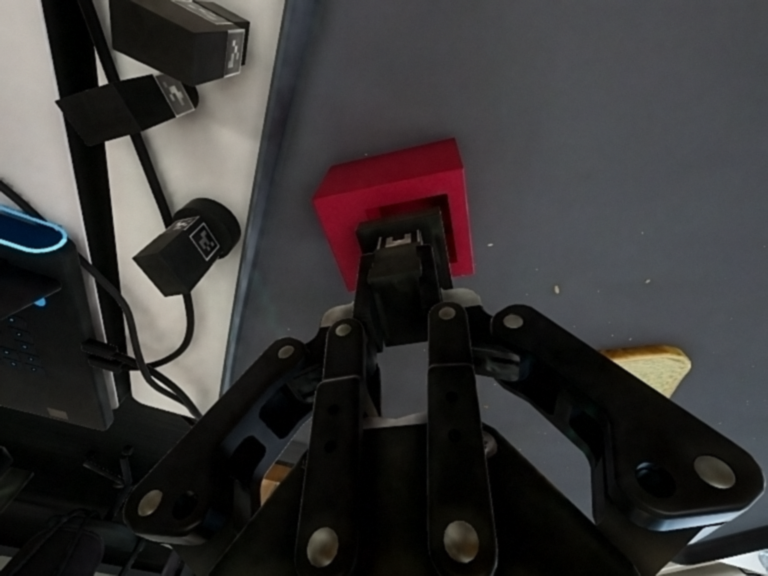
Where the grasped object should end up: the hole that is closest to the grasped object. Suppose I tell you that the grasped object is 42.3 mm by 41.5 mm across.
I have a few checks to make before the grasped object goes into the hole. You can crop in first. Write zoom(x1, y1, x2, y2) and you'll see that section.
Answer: zoom(270, 140, 510, 380)
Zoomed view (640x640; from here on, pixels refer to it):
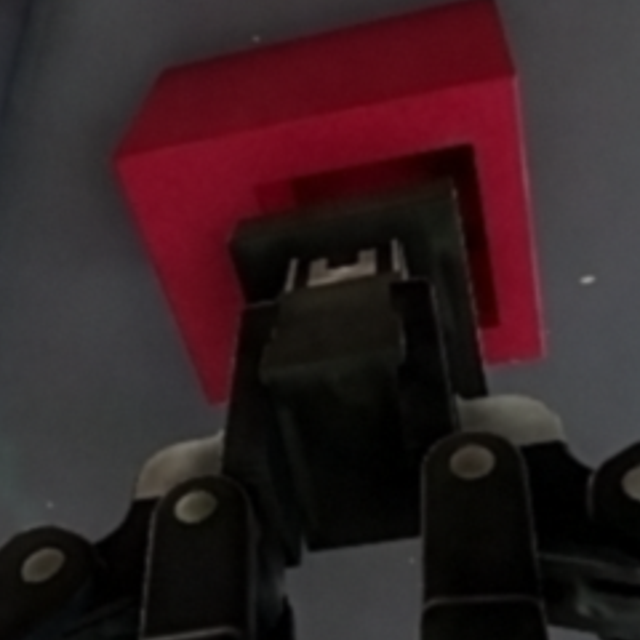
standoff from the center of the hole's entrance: 7.4 mm
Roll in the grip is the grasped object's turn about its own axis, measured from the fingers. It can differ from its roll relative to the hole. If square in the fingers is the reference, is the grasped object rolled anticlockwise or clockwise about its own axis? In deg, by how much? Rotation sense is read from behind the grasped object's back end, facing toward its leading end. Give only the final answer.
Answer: anticlockwise, 1.4°
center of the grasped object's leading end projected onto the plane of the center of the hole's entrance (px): (365, 275)
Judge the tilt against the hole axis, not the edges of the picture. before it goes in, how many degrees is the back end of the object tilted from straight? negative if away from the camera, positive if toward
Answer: +9.9°
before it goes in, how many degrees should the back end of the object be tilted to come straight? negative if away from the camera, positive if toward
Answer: -9.9°
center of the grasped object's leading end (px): (364, 294)
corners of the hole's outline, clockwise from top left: (253, 185), (474, 141), (500, 326), (305, 356)
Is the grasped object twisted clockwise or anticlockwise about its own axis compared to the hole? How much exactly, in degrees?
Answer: anticlockwise, 0.2°
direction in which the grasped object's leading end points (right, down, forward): [0.08, -0.49, 0.87]
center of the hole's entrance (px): (381, 259)
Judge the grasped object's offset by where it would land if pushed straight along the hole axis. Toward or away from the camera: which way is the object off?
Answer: Away from the camera
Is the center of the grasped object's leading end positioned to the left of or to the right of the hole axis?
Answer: left
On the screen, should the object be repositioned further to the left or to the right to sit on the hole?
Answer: It should be repositioned further to the right.
